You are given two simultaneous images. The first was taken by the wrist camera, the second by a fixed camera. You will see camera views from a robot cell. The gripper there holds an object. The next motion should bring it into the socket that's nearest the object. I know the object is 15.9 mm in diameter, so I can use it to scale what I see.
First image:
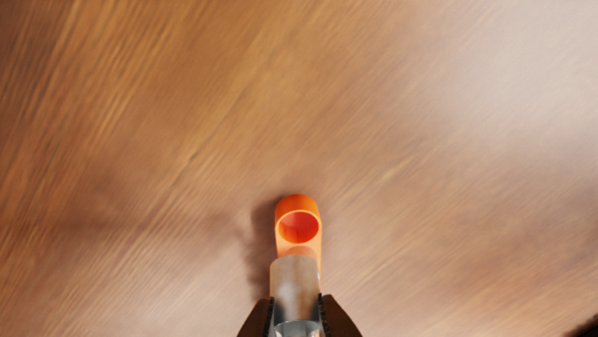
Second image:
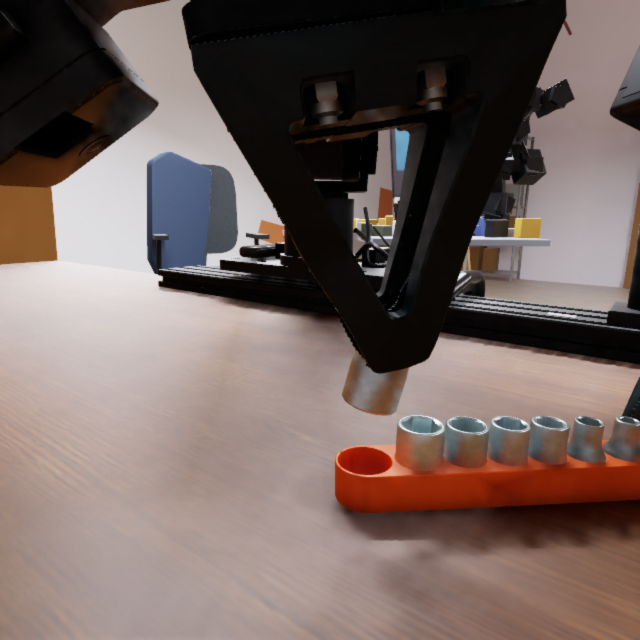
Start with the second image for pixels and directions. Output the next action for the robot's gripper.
Swing the object's rear end 14° left and 3° toward the camera, pivoting on its leading end. Move the object 3.1 mm away from the camera. Then guide it straight in.

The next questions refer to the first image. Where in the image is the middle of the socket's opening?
(298, 228)

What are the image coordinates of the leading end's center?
(293, 265)

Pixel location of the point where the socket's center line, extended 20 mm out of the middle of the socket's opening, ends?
(302, 266)

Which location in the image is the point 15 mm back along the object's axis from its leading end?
(296, 310)

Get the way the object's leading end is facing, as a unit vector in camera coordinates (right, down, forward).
[-0.08, -0.68, 0.73]

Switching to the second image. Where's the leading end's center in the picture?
(368, 403)

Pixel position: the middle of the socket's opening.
(364, 460)

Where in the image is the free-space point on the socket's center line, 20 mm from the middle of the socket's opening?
(367, 396)

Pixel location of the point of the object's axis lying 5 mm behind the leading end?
(373, 387)

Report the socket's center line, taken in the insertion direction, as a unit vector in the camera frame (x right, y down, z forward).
[-0.01, 0.98, 0.22]

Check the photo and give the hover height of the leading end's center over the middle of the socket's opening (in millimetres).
19.3

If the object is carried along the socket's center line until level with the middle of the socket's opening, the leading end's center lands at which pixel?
(366, 465)

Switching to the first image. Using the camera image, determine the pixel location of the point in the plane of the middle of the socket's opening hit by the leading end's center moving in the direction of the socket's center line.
(290, 228)

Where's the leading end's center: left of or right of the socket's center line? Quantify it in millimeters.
3.2 mm left
